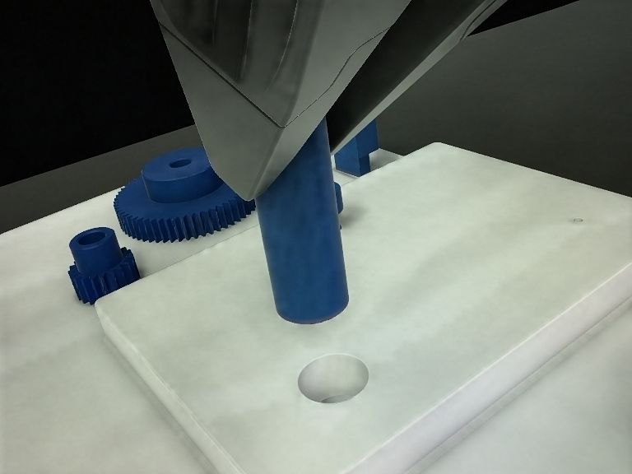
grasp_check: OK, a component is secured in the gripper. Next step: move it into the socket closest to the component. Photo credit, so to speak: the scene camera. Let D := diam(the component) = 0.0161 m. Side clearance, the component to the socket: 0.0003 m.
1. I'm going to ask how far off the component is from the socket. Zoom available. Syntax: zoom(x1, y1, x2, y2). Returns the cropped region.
zoom(90, 94, 470, 474)
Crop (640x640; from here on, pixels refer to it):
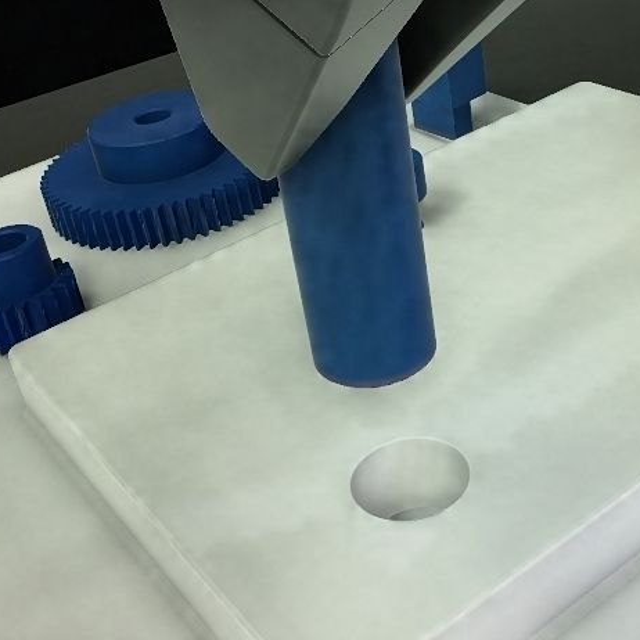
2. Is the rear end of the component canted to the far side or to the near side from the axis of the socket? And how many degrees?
Far side, 1°
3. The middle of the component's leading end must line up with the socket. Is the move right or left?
Right
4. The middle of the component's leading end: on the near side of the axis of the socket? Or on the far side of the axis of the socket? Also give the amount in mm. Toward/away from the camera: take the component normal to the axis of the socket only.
Near side, 1.1 mm
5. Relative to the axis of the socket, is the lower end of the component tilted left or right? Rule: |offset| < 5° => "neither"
neither
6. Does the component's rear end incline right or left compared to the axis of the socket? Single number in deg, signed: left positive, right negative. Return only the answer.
-1
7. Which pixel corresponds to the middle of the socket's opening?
(409, 476)
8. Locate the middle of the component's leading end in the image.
(375, 353)
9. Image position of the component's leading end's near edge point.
(381, 389)
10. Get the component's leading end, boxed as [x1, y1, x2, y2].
[314, 319, 436, 390]
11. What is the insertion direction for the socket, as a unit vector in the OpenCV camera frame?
[0.15, 0.86, 0.49]
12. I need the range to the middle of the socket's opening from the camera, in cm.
15.8 cm
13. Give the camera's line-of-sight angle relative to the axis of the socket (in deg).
49°
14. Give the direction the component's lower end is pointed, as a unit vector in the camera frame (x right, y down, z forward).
[0.13, 0.87, 0.47]
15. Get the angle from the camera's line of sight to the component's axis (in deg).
56°
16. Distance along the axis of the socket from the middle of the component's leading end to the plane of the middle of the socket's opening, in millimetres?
22.5 mm
